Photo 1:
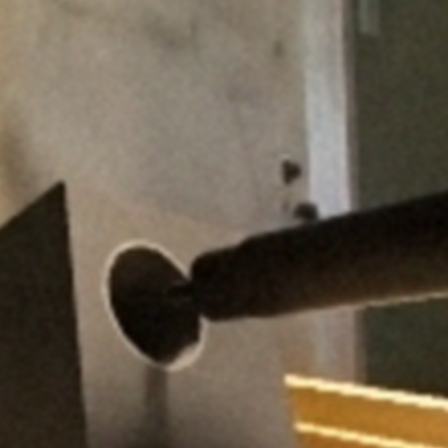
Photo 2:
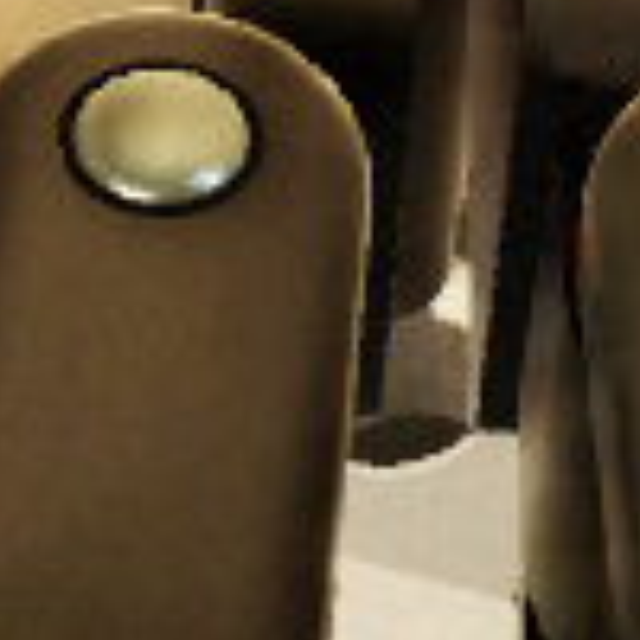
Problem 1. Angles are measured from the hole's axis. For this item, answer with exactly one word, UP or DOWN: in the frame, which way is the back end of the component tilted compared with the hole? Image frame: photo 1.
DOWN
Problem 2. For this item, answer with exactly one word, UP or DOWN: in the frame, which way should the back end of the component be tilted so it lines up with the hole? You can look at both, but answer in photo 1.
UP
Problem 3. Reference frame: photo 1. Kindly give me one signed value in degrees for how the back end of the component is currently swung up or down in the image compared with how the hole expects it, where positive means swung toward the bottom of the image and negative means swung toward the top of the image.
+11.2°
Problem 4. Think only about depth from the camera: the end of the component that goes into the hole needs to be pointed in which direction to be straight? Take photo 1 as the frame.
Toward the camera
